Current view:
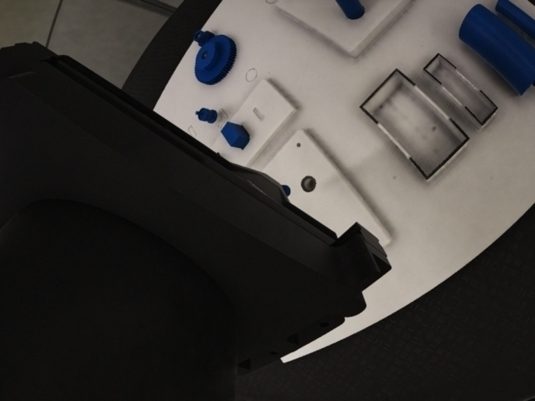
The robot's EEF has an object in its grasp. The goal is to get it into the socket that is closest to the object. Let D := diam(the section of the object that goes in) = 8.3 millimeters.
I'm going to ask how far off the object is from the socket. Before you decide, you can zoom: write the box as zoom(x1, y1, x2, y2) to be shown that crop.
zoom(260, 150, 360, 250)
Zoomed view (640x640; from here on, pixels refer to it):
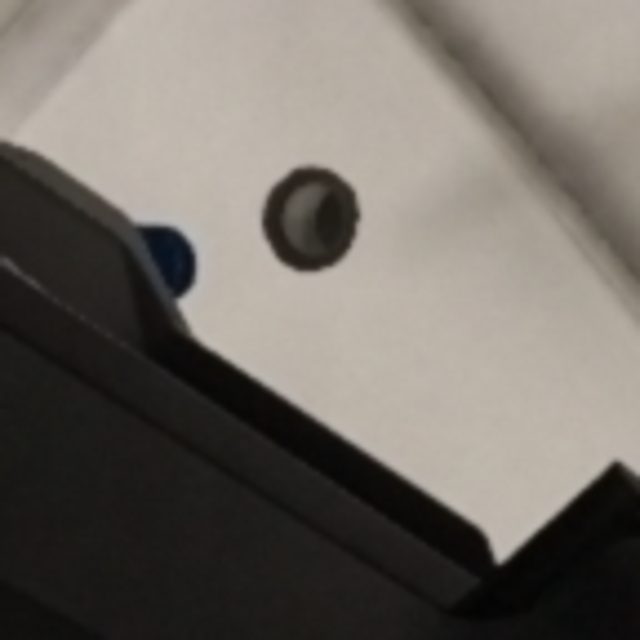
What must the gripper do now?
Tilt the object's tail end 6 degrees to the far side, pivoting on its leading end. Shift the object 5 mm toward the top of the picture. Then push it straight in.
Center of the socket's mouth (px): (310, 219)
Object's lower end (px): (160, 265)
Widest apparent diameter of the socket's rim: 74 px
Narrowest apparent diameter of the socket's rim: 65 px
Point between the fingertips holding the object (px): (18, 249)
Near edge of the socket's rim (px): (343, 219)
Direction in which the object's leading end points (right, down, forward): [0.51, -0.05, 0.86]
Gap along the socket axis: 34 mm
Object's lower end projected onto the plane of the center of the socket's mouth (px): (312, 264)
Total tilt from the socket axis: 6 degrees
